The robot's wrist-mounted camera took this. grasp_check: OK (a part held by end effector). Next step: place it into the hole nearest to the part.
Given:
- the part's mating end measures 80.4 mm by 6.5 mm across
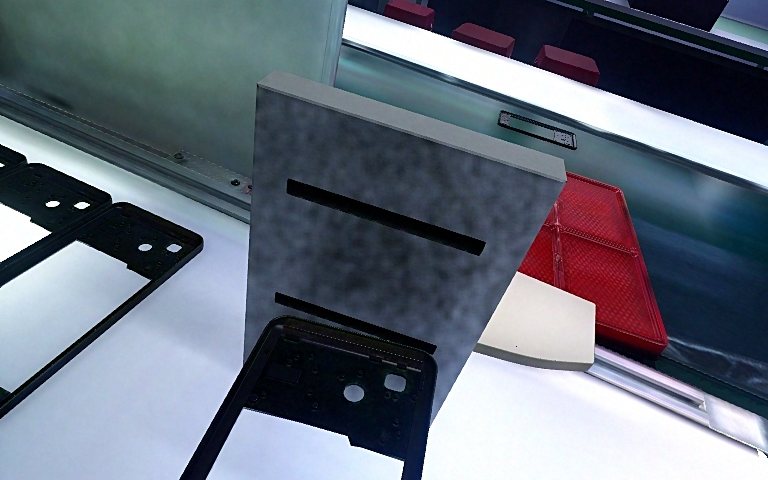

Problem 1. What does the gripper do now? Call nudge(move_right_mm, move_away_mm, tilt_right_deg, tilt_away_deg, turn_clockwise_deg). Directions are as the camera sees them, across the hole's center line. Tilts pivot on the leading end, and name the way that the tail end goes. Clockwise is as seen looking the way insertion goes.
nudge(-2.5, -0.1, -1, 0, 5)
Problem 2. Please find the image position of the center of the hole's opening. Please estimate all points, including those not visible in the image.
[354, 323]
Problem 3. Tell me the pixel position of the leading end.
[355, 336]
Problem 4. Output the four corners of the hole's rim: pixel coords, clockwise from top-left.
[275, 291], [437, 345], [433, 355], [274, 302]
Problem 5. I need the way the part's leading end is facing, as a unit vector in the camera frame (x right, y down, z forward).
[0.21, -0.58, 0.78]
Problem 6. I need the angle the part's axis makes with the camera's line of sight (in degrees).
51
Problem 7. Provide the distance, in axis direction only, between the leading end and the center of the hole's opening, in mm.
7
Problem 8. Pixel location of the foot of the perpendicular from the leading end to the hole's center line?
[350, 334]
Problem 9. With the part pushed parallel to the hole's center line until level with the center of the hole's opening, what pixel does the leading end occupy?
[359, 325]
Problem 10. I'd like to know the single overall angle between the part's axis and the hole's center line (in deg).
1
